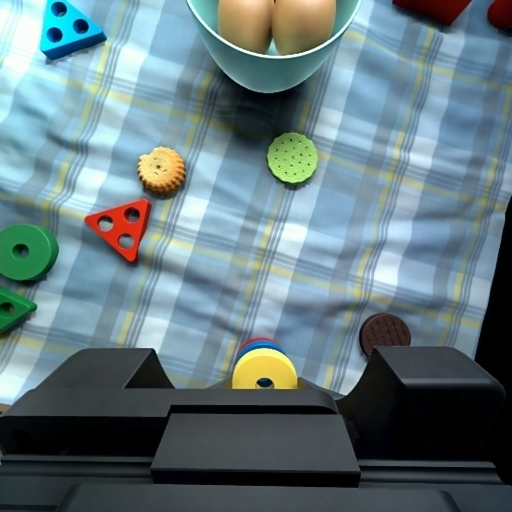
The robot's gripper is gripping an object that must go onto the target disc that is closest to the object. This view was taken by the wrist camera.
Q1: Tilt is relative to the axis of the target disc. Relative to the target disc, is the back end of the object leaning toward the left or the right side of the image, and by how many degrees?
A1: Toward the left side, 5 degrees
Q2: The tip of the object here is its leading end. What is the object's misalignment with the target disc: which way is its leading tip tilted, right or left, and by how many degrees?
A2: Right, 5 degrees
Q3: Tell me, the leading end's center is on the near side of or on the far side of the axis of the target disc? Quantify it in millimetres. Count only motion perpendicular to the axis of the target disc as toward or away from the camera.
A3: 4.4 mm to the near side
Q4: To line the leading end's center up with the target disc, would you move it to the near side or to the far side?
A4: far side
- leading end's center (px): (264, 378)
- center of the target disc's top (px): (262, 373)
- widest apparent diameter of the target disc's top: 59 px
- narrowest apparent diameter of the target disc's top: 56 px
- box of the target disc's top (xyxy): [233, 343, 291, 402]
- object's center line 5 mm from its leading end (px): (264, 383)
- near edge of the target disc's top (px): (258, 344)
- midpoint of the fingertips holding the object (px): (263, 382)
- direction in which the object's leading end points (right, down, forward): [0.03, -0.08, 1.00]
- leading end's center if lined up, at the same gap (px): (264, 385)
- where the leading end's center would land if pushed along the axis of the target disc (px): (262, 367)
